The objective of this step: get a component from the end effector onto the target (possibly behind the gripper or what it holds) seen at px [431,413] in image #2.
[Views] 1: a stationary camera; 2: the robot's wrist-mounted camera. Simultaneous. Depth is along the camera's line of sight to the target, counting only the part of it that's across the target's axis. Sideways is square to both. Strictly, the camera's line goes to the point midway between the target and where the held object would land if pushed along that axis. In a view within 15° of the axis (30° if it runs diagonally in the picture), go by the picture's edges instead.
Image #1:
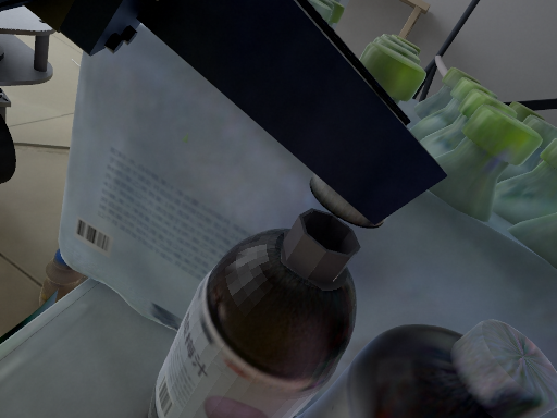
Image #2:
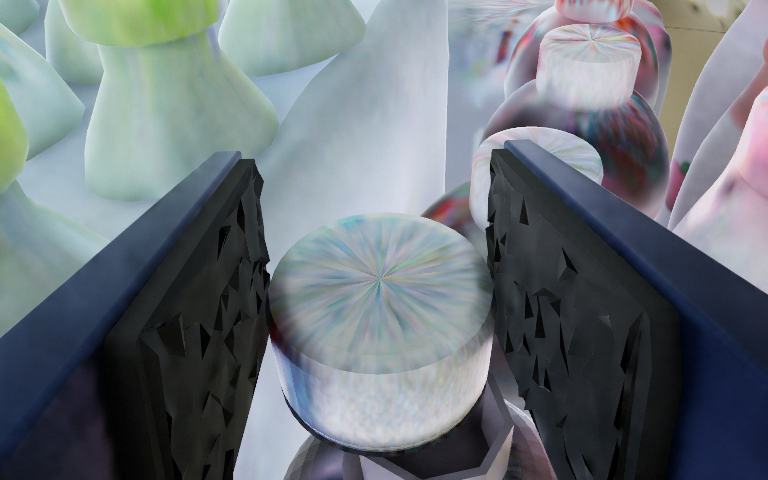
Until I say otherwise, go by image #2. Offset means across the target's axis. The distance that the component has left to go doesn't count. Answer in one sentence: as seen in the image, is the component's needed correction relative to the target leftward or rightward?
Its needed correction is rightward.

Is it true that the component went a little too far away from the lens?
Yes

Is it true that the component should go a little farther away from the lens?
No
